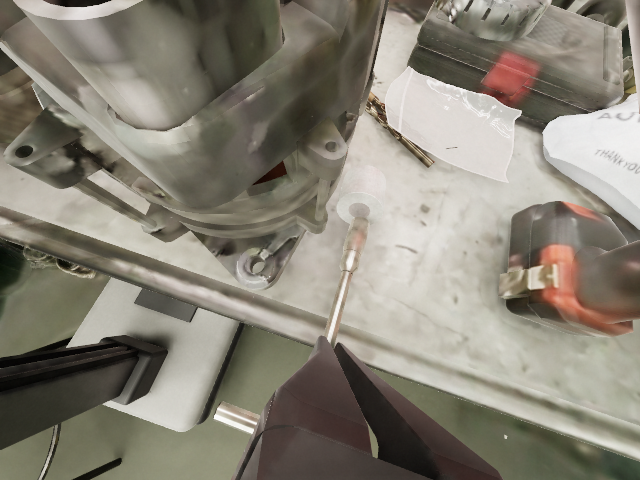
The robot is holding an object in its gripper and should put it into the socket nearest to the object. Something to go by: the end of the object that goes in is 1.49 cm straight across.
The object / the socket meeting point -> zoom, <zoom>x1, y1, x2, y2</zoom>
<zoom>300, 170, 410, 280</zoom>
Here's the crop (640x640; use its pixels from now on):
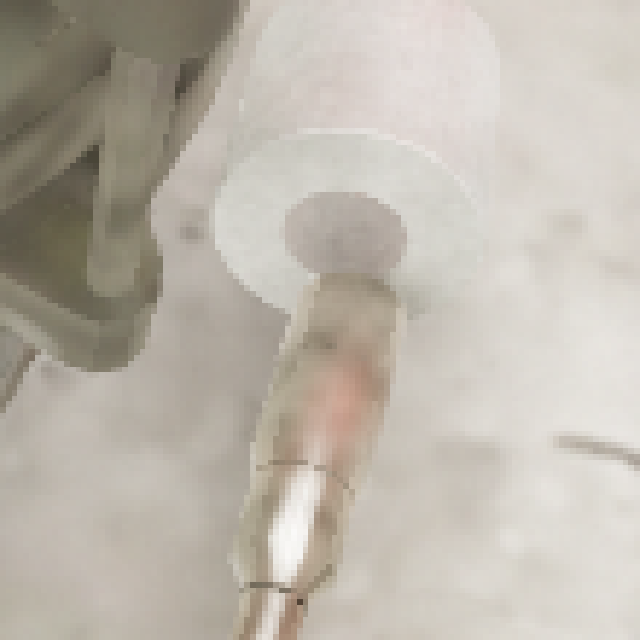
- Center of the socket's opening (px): (344, 237)
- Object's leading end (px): (352, 307)
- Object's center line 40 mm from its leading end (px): (284, 561)
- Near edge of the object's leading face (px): (359, 269)
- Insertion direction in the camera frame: [0.24, -0.78, 0.58]
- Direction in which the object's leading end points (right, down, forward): [0.30, -0.77, 0.56]
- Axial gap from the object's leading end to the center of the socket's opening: 1.7 mm
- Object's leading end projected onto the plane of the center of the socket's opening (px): (354, 298)
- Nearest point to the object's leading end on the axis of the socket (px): (342, 246)
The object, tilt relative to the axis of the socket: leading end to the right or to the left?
Right
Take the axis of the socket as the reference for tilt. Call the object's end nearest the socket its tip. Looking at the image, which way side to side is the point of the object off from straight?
Right
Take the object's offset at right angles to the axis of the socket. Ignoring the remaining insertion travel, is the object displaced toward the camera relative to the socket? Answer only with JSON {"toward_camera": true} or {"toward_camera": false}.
{"toward_camera": false}
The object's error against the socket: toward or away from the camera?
Away
